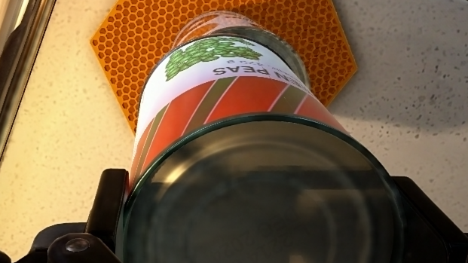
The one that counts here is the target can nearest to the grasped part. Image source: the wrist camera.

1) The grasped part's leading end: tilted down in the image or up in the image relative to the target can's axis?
Up
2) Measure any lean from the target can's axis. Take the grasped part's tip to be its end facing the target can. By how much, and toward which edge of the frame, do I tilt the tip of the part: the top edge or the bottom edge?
4° toward the bottom edge
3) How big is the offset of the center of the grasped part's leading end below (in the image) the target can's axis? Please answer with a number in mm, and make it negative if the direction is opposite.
-0.2
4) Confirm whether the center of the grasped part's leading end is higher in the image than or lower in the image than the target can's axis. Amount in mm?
Higher, 0.2 mm
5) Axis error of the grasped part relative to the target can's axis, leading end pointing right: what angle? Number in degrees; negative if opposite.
0
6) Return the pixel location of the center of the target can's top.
(239,97)
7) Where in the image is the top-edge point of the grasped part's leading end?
(222,32)
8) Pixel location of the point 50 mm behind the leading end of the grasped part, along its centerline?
(233,158)
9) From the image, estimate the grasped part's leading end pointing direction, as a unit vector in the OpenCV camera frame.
[0.01, -0.26, 0.96]
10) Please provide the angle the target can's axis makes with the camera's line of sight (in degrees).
15°
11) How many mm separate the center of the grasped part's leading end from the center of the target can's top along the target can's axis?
Unclear when looking along the axis: probably 33 to 63 mm. A look from the side would help.
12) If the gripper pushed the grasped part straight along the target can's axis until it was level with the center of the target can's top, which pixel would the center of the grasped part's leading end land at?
(214,96)
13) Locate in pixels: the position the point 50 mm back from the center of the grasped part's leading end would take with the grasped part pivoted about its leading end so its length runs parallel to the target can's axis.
(232,150)
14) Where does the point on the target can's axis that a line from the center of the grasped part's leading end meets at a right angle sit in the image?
(249,115)
